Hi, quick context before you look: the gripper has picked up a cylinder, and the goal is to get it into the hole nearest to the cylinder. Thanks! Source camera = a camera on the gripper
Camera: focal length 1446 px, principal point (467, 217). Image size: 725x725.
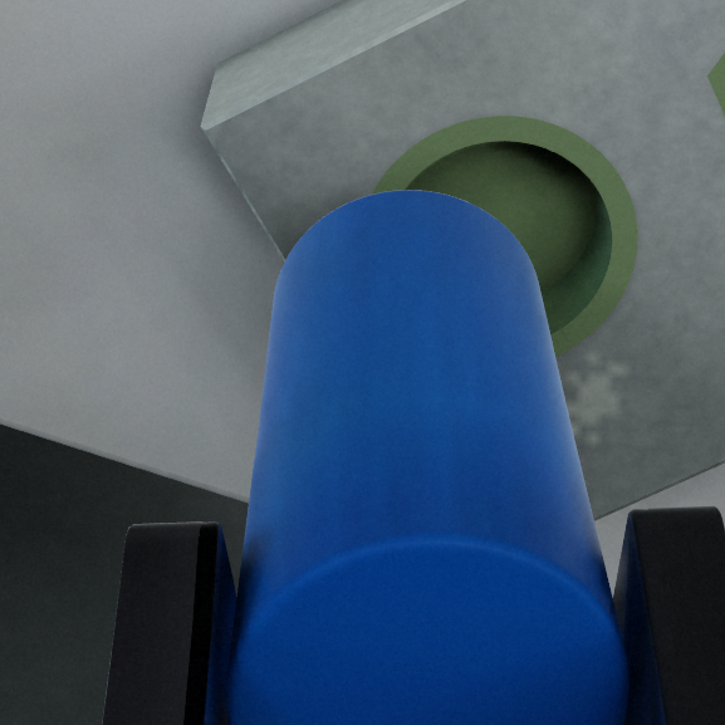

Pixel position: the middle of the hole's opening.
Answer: (498, 248)
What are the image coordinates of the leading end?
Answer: (407, 310)
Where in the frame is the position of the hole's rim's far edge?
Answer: (512, 347)
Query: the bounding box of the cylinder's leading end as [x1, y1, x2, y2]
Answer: [273, 187, 539, 423]
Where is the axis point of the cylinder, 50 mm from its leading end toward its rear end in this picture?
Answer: (420, 614)
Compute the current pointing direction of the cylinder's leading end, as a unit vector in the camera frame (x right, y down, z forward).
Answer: [-0.06, -0.42, 0.91]
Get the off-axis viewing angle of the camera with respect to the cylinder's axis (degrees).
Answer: 28.6 degrees
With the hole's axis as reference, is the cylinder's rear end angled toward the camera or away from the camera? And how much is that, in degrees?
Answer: Away, 0.8 degrees
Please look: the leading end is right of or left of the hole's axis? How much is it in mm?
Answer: Left, 11.9 mm
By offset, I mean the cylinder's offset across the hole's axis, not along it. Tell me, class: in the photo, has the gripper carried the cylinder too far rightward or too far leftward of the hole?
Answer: It has carried it too far leftward.
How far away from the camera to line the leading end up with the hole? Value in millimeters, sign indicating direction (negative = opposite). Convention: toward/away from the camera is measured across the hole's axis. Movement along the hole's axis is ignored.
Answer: 8.6
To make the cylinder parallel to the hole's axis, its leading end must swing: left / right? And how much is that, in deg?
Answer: Left, 1.0 degrees
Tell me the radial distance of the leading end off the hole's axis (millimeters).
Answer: 14.7 mm
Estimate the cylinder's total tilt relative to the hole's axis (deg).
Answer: 1.2 degrees
